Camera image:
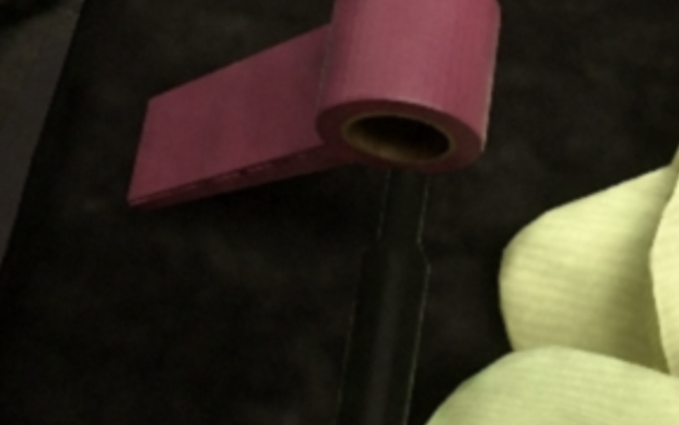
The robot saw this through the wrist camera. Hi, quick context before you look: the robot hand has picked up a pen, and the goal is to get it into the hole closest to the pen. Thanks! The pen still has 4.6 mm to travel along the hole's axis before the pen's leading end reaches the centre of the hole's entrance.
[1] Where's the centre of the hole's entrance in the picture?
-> [398, 139]

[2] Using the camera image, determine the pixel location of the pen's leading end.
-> [408, 173]

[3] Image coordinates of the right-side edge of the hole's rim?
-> [449, 146]

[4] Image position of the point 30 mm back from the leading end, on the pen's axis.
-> [377, 378]

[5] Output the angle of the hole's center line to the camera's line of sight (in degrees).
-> 66°

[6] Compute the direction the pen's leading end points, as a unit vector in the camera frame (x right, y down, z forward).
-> [0.15, -0.98, 0.14]

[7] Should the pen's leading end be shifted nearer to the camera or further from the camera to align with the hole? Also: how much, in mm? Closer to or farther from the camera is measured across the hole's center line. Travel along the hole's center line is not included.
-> nearer, 1 mm

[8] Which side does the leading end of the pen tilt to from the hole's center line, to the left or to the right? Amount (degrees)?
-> 0°

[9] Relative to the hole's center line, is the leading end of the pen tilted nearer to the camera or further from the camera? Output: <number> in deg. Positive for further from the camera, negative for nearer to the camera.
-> -8

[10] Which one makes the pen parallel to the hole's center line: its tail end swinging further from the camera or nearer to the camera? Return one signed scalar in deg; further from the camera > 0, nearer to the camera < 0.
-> -8

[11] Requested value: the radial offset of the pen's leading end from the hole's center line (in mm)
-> 3 mm
